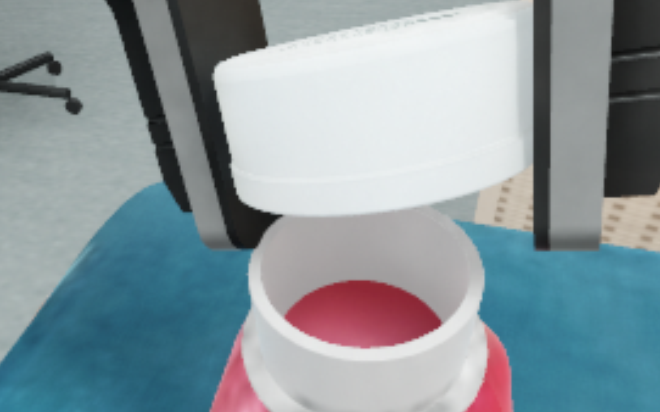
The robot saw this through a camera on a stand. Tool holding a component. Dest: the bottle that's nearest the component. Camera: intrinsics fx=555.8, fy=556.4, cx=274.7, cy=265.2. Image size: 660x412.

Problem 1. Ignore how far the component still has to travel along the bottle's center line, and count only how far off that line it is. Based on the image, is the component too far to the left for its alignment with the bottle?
No
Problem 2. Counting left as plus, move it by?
2 mm
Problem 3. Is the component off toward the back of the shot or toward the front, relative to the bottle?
Toward the back
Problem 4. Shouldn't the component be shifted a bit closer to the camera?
Yes
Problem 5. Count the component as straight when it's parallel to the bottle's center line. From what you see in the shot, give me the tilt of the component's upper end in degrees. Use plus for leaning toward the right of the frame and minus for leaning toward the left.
-9°
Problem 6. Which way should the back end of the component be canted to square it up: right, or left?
It should be canted right.
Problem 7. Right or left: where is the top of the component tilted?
left
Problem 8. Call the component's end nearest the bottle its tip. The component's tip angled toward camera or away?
toward
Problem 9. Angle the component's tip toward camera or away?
away
